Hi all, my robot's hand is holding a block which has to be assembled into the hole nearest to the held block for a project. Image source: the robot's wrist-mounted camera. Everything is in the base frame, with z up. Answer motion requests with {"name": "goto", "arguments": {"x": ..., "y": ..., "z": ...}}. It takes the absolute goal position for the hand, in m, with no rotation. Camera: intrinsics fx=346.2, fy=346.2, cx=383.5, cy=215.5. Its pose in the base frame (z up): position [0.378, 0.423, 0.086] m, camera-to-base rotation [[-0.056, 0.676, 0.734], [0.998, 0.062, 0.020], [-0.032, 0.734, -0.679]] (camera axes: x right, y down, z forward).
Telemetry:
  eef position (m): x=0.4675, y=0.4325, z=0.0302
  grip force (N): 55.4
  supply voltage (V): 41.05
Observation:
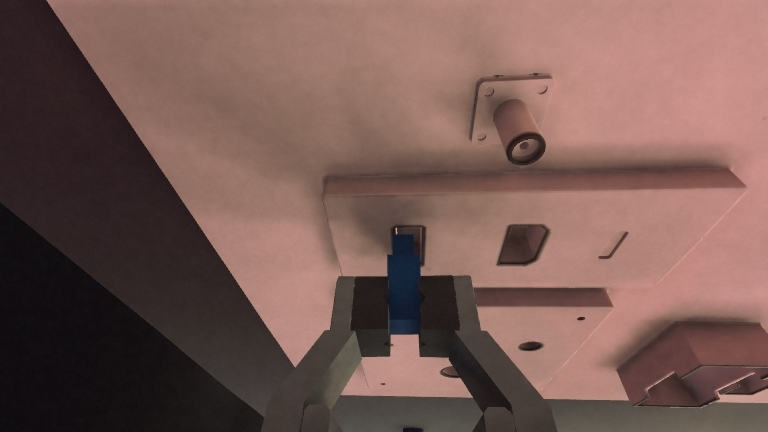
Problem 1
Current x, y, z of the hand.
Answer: x=0.4675, y=0.4325, z=0.0302
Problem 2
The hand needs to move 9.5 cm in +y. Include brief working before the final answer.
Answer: Now at x=0.4675, y=0.4325, z=0.0302
Move by x=0.0000, y=0.0950, z=0.0000
x: 0.4675 + 0.0000 = 0.4675
y: 0.4325 + 0.0950 = 0.5275
z: 0.0302 + 0.0000 = 0.0302
=> {"name": "goto", "arguments": {"x": 0.4675, "y": 0.5275, "z": 0.0302}}
